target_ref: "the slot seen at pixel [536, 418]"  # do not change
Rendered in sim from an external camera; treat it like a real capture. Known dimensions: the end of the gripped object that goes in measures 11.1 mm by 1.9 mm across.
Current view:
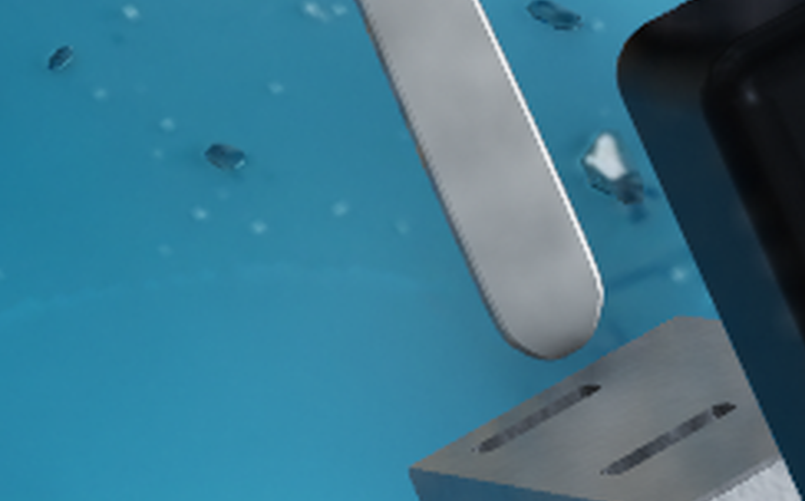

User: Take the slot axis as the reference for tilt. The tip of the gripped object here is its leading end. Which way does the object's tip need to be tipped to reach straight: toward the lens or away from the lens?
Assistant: Toward the lens, by 4°.
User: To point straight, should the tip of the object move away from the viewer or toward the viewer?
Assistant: toward
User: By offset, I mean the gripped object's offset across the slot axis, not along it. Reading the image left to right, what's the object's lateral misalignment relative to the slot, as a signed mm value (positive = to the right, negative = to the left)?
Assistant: +5.1 mm
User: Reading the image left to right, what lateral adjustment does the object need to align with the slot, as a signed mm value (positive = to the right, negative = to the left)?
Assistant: -5.1 mm
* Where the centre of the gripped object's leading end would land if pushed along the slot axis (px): (579, 374)
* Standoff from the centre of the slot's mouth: 0.0022 m
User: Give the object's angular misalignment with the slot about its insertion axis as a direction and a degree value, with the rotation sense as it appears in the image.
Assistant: clockwise 9 deg
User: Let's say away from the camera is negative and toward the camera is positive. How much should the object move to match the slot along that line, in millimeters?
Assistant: +8.3 mm
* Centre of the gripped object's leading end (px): (570, 352)
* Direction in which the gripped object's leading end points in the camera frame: [0.40, 0.87, 0.29]
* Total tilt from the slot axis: 4°
